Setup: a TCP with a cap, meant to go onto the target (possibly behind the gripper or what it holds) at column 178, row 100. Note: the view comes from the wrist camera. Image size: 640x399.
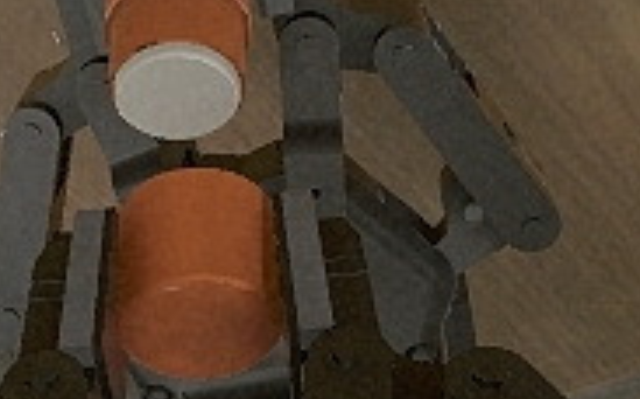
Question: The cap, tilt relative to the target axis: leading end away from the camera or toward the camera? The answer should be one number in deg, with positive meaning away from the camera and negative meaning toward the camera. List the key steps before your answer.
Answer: If it were straight, the cap would be seen about 52° from end-on
It's seen about 48° from end-on
Its back end leans 52 - 48 = 4° toward the camera, so its leading end points away from the camera
=> 4
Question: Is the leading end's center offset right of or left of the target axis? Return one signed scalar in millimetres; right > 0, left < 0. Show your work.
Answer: Leading end at (196, 222), target at (178, 100)
Gap along the axis ≈ 21.4 mm
Pushed straight on, it lands at (194, 131)
Its miss has a component of 15.9 px right
Scale that way ≈ 5.5 px/mm
Offset = 15.9 / 5.5 = 2.9 mm
=> 2.9
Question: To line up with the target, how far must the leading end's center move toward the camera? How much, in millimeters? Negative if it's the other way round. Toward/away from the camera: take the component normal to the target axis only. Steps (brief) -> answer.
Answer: Leading end at (196, 222), target at (178, 100)
Gap along the axis ≈ 21.4 mm
Pushed straight on, it lands at (194, 131)
Its miss has a component of 31.8 px away from the camera
Scale that way ≈ 3.82 px/mm
Offset = 31.8 / 3.82 = 8.3 mm
=> 8.3
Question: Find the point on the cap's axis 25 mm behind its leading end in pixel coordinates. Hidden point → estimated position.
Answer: (200, 337)
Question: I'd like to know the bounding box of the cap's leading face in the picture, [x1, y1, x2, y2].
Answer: [118, 166, 275, 273]
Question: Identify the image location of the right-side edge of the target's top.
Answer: (241, 98)
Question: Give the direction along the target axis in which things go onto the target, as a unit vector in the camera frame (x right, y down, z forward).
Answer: [0.00, -0.82, 0.57]
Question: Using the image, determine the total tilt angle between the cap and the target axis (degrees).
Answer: 4 degrees
